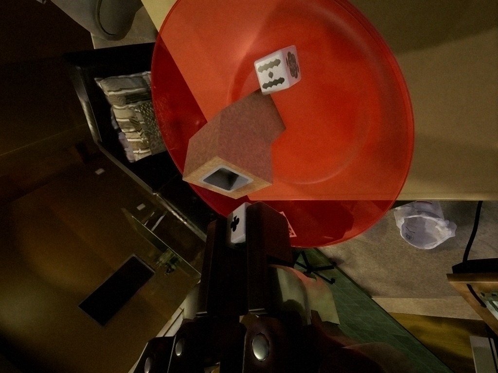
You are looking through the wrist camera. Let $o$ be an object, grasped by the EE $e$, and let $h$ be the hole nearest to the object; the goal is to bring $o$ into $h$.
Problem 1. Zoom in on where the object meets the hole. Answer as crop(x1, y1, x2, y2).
crop(160, 120, 320, 280)
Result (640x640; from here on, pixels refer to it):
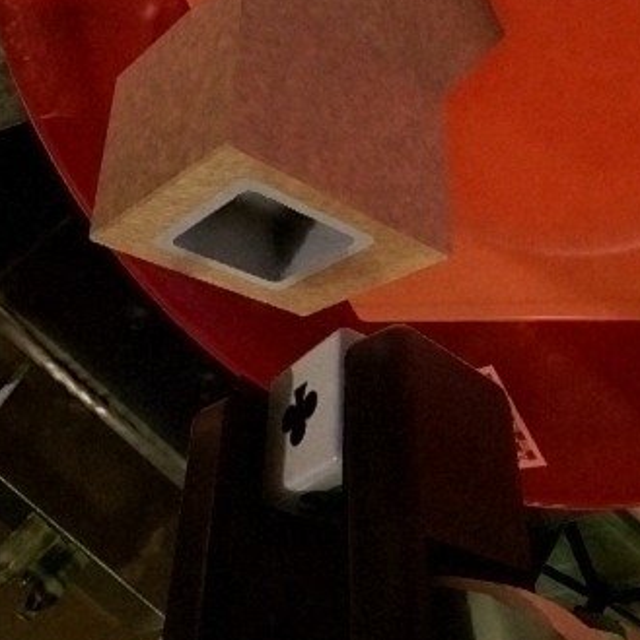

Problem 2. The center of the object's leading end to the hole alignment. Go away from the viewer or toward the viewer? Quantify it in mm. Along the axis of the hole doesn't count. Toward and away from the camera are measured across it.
Toward, 4.0 mm

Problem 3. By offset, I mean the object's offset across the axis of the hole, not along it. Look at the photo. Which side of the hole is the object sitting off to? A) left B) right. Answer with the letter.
B

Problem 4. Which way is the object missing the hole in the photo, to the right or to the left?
It's missing it to the right.

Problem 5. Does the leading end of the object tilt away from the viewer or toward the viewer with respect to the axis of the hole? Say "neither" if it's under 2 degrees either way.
Away

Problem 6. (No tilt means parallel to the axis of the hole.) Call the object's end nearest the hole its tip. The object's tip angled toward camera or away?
away

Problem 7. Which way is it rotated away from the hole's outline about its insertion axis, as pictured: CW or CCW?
CCW

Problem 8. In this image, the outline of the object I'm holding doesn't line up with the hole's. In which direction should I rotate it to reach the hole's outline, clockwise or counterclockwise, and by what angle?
Clockwise, 6°.
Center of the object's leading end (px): (357, 373)
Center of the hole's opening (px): (263, 241)
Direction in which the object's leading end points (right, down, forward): [0.01, -0.78, 0.62]
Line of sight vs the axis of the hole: 62 degrees
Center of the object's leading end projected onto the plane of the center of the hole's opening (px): (356, 259)
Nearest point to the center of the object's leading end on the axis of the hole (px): (256, 360)
